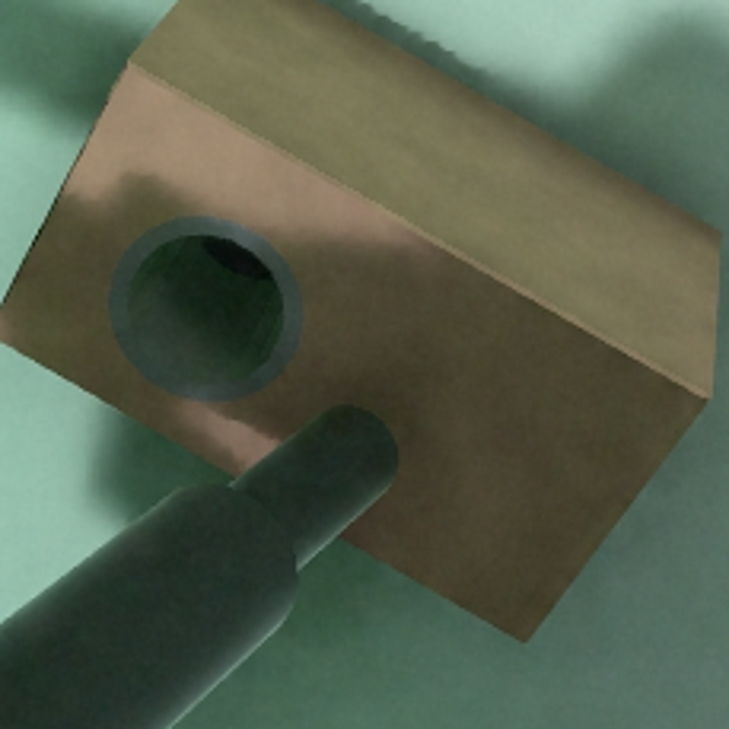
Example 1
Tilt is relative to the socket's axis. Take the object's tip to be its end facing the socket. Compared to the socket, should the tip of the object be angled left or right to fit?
Left.
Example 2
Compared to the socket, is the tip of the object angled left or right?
Right.
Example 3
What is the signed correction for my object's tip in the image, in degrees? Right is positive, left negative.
-15°
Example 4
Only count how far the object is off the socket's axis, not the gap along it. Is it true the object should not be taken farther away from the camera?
Yes
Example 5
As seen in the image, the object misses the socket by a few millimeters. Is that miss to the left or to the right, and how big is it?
To the right, 15 mm
